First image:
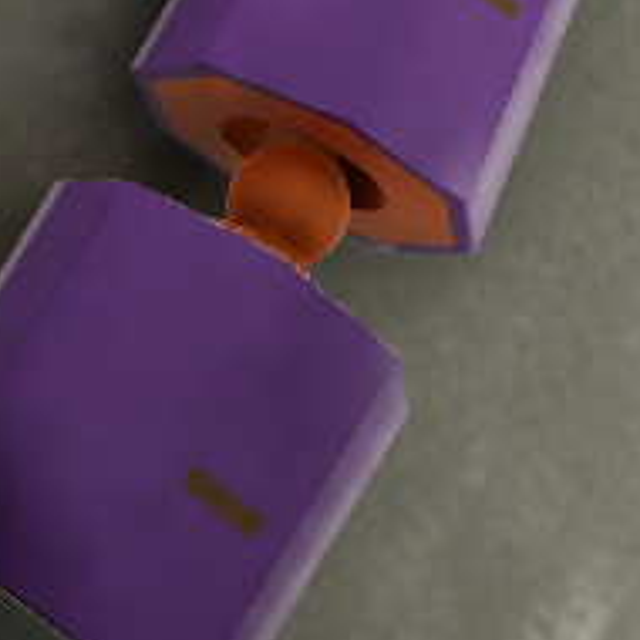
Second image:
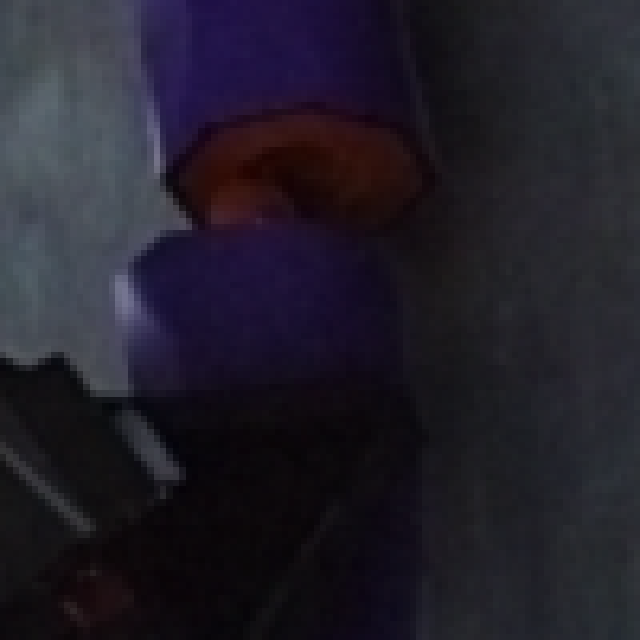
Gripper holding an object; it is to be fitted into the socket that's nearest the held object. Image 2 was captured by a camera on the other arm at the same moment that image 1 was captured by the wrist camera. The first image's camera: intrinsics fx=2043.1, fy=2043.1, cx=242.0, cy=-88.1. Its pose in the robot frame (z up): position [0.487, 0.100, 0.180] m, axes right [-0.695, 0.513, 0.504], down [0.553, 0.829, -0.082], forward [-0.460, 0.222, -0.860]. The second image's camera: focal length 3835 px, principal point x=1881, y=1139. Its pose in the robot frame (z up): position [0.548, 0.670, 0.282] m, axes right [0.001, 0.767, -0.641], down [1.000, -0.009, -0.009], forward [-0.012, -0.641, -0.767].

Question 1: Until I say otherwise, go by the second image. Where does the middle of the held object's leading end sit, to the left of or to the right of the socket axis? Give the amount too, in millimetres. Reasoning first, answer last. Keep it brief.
Leading end at x=248, y=182, socket at x=301, y=179
Gap along the axis ≈ 0.6 mm
Pushed straight in, it lands at x=247, y=179
Its miss has a component of 53.2 px to the left
Scale that way ≈ 7.79 px/mm
Offset = 53.2 / 7.79 = 6.8 mm
Answer: Left, 6.8 mm
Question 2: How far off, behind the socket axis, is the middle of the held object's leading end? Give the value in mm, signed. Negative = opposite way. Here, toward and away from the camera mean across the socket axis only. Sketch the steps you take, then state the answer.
The second image: leading end at x=248, y=182, socket at x=301, y=179
The first image: leading end at x=318, y=154, socket at x=303, y=163
Let g be the gap along the axis, d the offset away from the second image's camera, and s the offset to the right in the second image
s ≈ -6.8 mm
In the second image it looks -0.2 mm out along the axis: 0.83 g + 0.55 d = -0.2
In the first image it looks 0.9 mm across the axis (right is positive): -1.0 d + 0.04 s = 0.9
Solving: g = 0.5 mm, d = -1.2 mm
Answer: -1.2
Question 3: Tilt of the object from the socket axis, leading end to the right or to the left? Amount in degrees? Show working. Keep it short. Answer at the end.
Leading end at x=248, y=182
20 mm back along its center line: x=265, y=315
If it were straight, that would be at x=272, y=308
The difference has a component of 8.4 px to the left
At about 7.9 px/mm, that's 8.4 / 7.9 = 1.1 mm
Its back end leans asin(1.1 / 20) = 3° that way, so its leading end points to the right
Answer: Right, 3°
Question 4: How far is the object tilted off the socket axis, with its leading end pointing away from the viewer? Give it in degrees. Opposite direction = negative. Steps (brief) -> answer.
Leading end at x=248, y=182
20 mm back along its center line: x=265, y=315
If it were straight, that would be at x=272, y=308
The difference has a component of 6.4 px away from the viewer
At about 4.04 px/mm, that's 6.4 / 4.04 = 1.6 mm
Its back end leans asin(1.6 / 20) = 5° that way, so its leading end points toward the viewer
Answer: -5
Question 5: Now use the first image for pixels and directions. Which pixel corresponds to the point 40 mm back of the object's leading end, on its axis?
x=79, y=549
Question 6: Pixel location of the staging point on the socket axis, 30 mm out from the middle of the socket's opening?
x=156, y=458
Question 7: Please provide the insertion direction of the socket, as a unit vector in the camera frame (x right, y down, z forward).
[0.44, -0.82, 0.36]
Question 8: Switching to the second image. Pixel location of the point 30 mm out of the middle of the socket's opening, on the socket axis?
x=338, y=368
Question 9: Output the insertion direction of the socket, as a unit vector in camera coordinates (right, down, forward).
[-0.28, -0.92, 0.27]
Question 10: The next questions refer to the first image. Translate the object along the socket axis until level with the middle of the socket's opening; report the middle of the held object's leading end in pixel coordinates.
x=321, y=149
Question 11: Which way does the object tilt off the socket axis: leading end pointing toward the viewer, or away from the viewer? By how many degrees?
Away, 3°
